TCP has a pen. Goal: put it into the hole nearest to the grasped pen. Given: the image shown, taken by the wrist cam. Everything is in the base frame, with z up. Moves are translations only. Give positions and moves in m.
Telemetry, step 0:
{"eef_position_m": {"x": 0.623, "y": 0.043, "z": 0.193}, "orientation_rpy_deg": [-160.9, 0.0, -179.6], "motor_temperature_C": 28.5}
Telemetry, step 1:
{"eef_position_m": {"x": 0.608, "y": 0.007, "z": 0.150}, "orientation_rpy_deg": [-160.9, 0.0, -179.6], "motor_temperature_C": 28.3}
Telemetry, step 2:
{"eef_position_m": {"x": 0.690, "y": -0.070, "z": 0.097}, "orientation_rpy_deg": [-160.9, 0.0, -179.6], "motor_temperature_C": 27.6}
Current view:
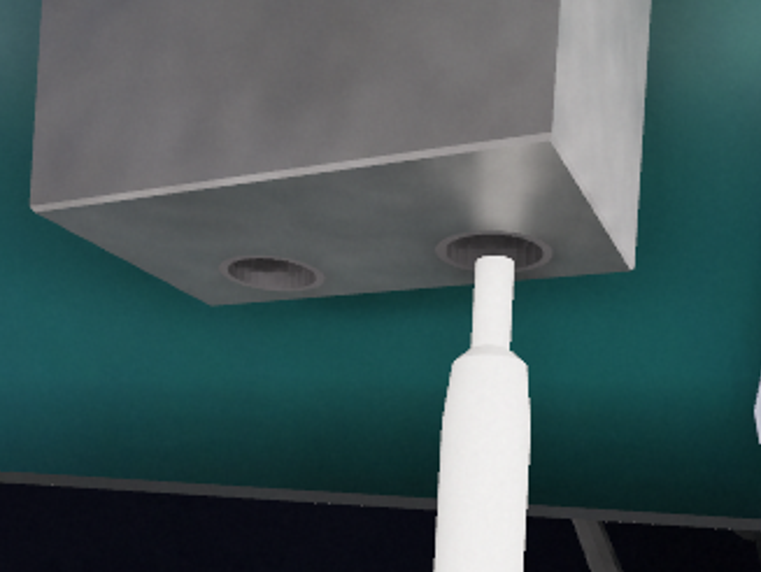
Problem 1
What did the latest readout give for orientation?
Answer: [-160.9, 0.0, -179.6]
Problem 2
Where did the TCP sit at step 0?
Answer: {"x": 0.623, "y": 0.043, "z": 0.193}
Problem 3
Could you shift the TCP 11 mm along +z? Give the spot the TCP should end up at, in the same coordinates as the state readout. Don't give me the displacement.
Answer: {"x": 0.690, "y": -0.070, "z": 0.108}
